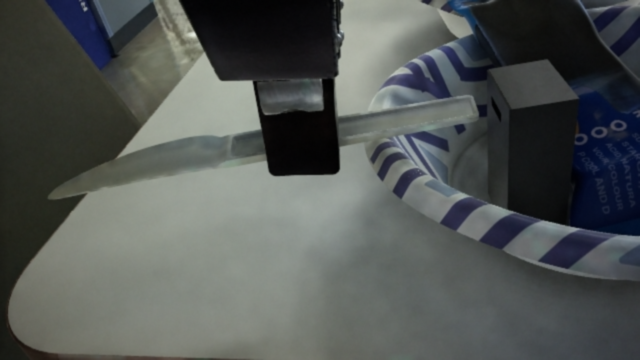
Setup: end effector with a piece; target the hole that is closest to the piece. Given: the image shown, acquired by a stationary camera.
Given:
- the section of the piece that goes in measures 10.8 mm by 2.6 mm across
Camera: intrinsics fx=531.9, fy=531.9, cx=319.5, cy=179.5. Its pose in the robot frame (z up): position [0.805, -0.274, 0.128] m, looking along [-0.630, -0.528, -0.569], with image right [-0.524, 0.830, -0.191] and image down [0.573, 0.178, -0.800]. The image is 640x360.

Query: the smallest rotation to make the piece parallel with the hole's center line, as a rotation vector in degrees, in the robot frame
[-2, -1, 1]
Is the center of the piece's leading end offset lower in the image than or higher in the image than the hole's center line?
higher
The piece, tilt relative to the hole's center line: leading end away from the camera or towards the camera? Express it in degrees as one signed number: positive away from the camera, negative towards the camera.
-1
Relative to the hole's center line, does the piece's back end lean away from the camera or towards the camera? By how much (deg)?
1 deg away
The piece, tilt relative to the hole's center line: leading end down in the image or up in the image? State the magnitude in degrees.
1 deg up
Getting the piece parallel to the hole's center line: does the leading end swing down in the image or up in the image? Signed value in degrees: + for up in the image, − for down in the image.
-1
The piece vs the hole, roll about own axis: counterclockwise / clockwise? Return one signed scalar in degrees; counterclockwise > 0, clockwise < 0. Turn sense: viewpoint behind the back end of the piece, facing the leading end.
-12
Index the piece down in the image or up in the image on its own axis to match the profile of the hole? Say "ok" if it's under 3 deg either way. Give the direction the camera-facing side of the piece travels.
up
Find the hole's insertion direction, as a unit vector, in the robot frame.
[-0.52, 0.85, 0.00]
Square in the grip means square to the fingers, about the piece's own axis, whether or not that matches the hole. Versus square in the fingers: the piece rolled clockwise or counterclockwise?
clockwise
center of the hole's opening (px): (496, 109)
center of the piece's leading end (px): (476, 107)
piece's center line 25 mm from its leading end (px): (393, 123)
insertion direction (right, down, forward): [0.98, -0.15, -0.12]
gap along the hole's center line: 6 mm
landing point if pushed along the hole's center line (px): (496, 104)
